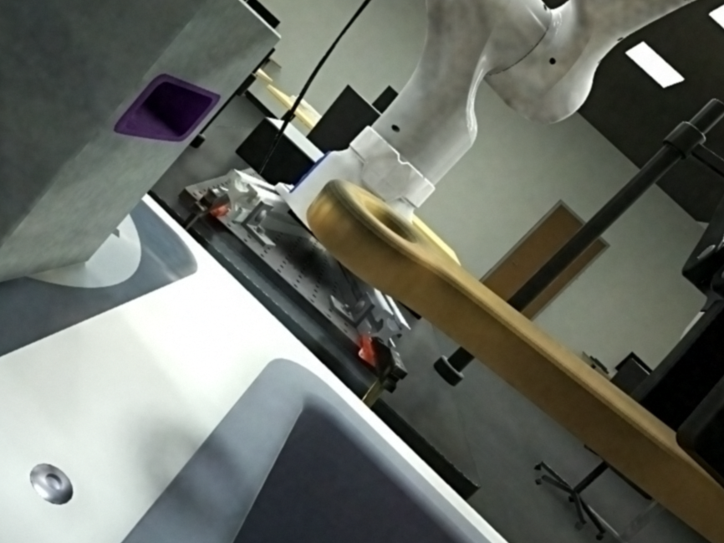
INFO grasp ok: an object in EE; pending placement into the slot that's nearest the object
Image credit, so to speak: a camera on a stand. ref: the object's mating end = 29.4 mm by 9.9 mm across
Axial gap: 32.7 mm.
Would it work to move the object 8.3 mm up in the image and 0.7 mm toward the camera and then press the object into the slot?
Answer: Not yet. That move goes the wrong way. Tilt the object's rear end 5 degrees down in the image, pivoting on its leading end. Roll it 6 degrees clockwise, as seen from its rear end. Shift the object 8.3 mm down in the image and 0.7 mm toward the camera. Then guide it straight in.

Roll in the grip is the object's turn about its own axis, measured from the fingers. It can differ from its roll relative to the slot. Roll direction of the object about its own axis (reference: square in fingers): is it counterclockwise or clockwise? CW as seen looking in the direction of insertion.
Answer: Counterclockwise
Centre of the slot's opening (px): [172, 112]
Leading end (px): [318, 194]
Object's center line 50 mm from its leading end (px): [515, 353]
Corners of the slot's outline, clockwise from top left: [162, 79], [214, 99], [181, 138], [121, 128]
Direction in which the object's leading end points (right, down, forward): [-0.77, -0.63, 0.06]
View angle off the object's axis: 85 degrees
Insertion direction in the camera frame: [-0.72, -0.69, 0.07]
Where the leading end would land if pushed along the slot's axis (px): [202, 83]
